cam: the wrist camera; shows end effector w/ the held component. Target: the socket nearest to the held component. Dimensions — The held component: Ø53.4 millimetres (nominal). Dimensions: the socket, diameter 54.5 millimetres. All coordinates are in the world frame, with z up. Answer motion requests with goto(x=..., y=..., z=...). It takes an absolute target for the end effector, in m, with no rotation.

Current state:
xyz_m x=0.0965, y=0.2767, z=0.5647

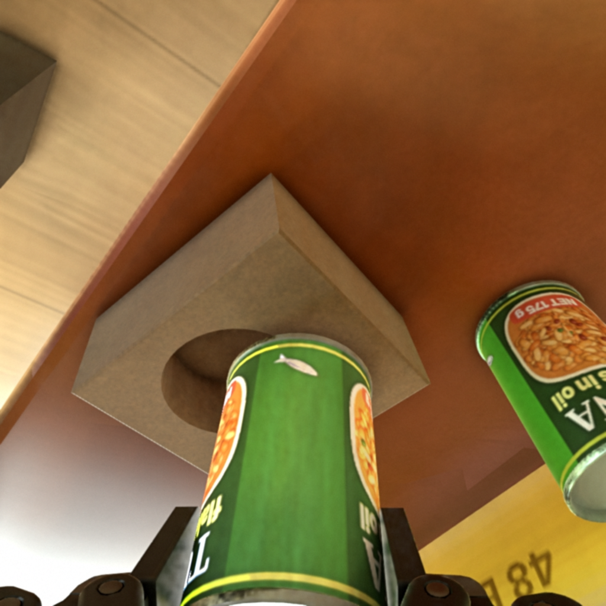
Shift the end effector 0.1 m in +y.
goto(x=0.0965, y=0.3767, z=0.5647)
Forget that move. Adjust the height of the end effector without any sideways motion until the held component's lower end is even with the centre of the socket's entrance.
goto(x=0.0965, y=0.2767, z=0.5601)
